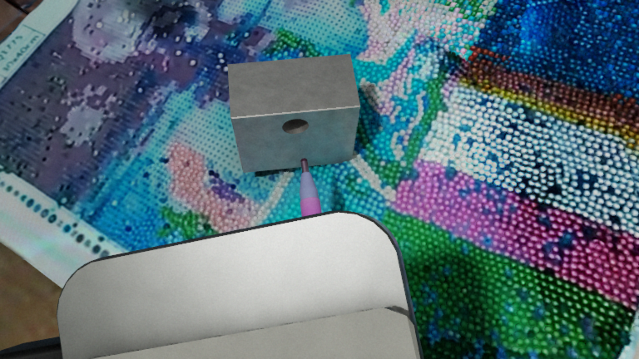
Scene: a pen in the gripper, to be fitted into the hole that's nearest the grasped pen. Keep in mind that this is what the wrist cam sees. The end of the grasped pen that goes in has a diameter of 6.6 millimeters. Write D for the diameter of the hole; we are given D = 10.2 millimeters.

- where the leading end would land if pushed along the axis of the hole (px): (299, 125)
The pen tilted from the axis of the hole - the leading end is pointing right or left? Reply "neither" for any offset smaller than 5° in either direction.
neither
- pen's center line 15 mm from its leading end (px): (309, 197)
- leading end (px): (303, 159)
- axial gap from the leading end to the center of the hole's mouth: 15.1 mm
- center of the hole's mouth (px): (295, 126)
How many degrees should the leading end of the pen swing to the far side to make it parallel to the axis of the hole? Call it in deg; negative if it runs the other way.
5
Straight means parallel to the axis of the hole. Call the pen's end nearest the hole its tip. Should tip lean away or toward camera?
away
